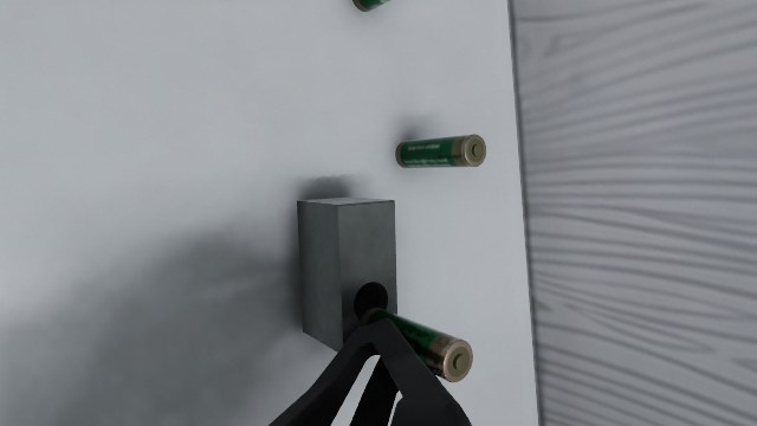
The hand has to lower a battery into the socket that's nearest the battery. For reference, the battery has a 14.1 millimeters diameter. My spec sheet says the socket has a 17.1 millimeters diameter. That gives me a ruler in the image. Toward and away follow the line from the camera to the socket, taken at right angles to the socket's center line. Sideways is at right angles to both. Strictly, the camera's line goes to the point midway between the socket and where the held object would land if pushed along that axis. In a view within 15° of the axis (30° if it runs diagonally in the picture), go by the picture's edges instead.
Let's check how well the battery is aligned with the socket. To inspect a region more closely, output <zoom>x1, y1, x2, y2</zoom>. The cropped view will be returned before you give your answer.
<zoom>300, 230, 470, 400</zoom>
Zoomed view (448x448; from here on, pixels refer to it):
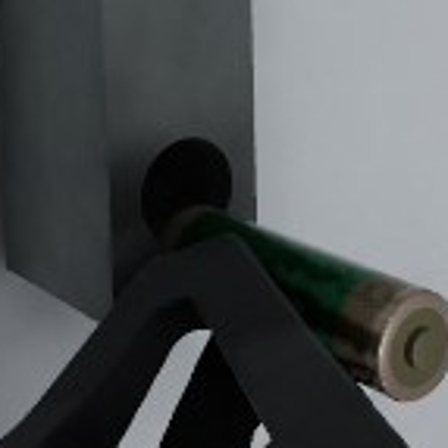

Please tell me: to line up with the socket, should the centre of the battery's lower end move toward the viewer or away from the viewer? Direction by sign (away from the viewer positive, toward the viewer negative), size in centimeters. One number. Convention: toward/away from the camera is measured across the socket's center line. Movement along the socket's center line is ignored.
-0.4

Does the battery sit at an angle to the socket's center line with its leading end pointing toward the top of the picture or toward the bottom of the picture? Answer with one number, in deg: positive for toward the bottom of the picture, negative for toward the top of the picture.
0
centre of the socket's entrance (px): x=187, y=191
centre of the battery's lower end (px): x=191, y=248
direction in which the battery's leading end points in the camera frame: [-0.58, -0.06, 0.81]
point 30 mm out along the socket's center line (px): x=313, y=239
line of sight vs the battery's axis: 39°
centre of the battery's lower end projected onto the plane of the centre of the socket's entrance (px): x=188, y=246
